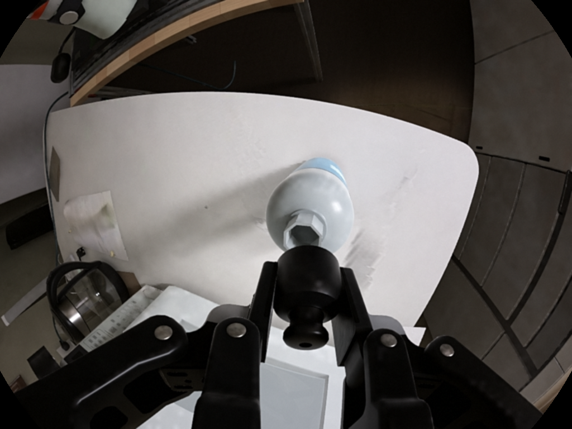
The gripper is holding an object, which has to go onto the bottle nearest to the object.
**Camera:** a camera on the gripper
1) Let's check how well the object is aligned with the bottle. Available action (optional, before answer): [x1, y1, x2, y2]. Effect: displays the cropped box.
[220, 200, 410, 390]
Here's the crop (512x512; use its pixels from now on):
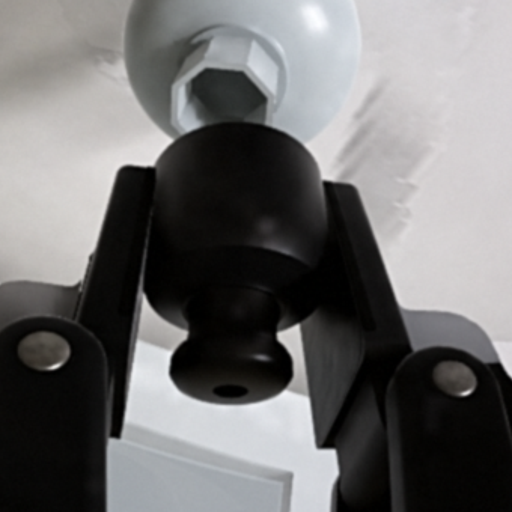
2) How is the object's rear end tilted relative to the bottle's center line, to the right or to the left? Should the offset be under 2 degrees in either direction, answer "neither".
Right
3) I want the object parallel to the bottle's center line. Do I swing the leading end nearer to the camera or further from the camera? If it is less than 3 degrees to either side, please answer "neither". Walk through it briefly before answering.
Leading end at (236,181)
30 mm back along its center line: (232,345)
If it were straight, that would be at (207,309)
The difference has a component of 36.0 px further from the camera
At about 5.37 px/mm, that's 36.0 / 5.37 = 6.7 mm
Its rear end leans asin(6.7 / 30) = 13° that way, so its leading end points nearer to the camera
Final answer: Further
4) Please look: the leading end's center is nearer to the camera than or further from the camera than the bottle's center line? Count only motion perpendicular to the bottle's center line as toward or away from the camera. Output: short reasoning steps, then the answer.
Leading end at (236,181), bottle at (221,110)
Gap along the axis ≈ 27.2 mm
Pushed straight on, it lands at (250,110)
Its miss has a component of 6.5 px nearer to the camera
Scale that way ≈ 4.42 px/mm
Offset = 6.5 / 4.42 = 1.5 mm
Final answer: Nearer
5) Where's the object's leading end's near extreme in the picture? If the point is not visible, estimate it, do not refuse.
(257,119)
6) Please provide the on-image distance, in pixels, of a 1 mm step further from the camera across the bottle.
4.4
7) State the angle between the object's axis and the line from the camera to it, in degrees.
47 degrees
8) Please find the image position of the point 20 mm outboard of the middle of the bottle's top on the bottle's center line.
(207,158)
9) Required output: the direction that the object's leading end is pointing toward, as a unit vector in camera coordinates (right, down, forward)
[0.08, -0.55, 0.83]
